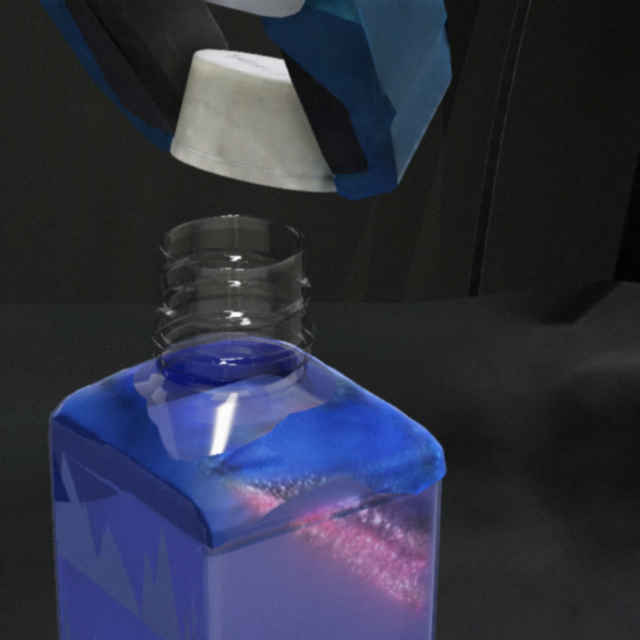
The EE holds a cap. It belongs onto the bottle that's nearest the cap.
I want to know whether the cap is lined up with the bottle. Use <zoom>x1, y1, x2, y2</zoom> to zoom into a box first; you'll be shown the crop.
<zoom>90, 0, 480, 390</zoom>
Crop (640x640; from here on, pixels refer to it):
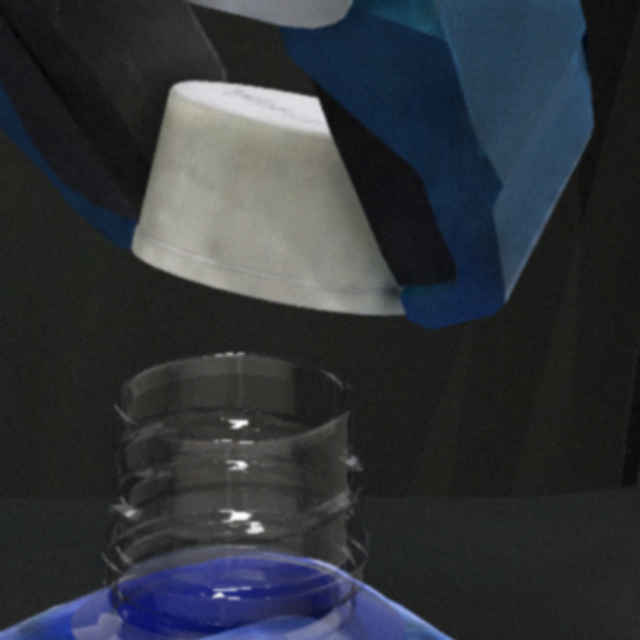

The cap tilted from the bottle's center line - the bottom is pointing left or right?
left

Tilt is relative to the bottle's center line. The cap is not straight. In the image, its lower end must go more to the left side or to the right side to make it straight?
right

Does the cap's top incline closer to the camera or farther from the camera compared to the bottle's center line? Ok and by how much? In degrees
farther, 11°

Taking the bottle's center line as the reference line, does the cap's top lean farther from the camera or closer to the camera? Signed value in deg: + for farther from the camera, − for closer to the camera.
11

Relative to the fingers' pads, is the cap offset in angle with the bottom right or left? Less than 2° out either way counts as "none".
none

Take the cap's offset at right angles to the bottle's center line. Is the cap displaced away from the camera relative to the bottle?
Yes

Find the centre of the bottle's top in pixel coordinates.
[233, 394]

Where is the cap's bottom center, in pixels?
[276, 277]

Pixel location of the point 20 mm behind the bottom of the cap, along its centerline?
[304, 136]

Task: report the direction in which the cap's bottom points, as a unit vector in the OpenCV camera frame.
[-0.20, 0.95, 0.22]

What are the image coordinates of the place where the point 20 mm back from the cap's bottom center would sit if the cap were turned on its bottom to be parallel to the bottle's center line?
[275, 139]

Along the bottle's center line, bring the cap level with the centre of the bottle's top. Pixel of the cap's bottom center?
[276, 382]
